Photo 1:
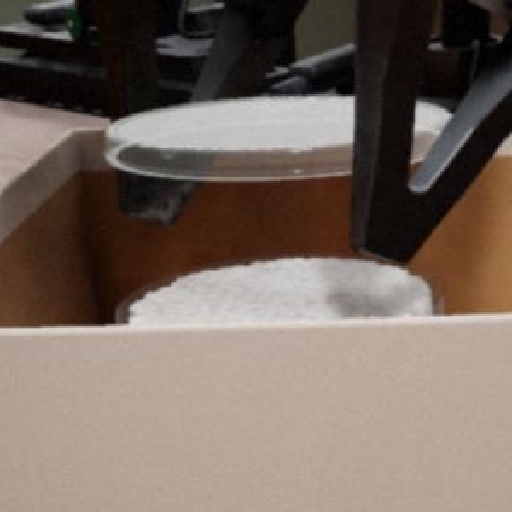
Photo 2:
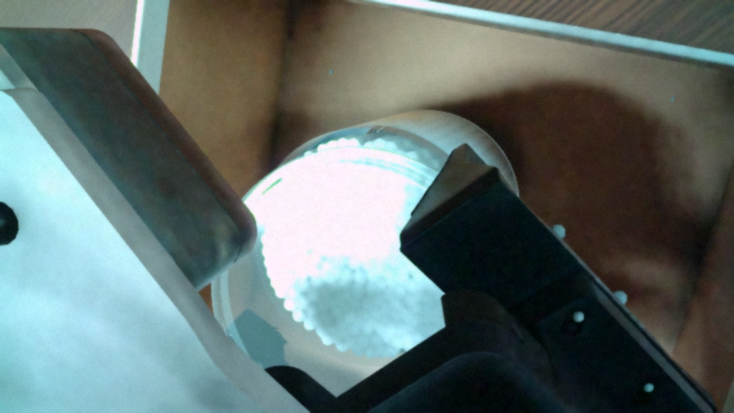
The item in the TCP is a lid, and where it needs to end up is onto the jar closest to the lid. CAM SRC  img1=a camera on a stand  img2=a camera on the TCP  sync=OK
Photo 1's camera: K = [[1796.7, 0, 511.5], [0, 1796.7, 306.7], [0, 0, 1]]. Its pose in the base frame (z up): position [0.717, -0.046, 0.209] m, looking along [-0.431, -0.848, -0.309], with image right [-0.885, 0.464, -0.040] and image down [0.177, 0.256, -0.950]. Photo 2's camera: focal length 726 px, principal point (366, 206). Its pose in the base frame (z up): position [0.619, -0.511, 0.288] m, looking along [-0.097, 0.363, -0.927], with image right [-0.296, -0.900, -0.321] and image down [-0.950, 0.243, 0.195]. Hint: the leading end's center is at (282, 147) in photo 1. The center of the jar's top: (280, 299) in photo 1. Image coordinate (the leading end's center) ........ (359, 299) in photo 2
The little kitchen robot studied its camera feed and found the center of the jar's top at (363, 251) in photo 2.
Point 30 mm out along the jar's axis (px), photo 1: (269, 174)
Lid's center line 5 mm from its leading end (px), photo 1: (280, 126)
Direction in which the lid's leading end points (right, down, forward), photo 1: [0.02, 0.97, 0.26]
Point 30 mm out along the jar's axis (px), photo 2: (327, 279)
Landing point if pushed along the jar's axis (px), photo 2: (396, 265)
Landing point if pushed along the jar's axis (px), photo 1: (293, 285)
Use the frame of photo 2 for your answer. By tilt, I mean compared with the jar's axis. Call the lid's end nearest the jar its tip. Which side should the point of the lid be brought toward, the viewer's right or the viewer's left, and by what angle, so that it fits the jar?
The viewer's right, 3°
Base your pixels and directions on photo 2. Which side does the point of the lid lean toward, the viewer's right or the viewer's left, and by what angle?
The viewer's left, 3°
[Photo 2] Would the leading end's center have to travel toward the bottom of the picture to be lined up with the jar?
No
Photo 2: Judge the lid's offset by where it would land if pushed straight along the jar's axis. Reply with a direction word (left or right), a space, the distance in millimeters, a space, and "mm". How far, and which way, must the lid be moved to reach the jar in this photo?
left 10.4 mm
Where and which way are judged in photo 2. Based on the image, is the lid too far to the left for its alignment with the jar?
No
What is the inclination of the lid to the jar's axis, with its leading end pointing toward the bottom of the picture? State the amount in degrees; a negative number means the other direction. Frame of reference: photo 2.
-1
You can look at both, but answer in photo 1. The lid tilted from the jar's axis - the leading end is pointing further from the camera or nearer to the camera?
Nearer
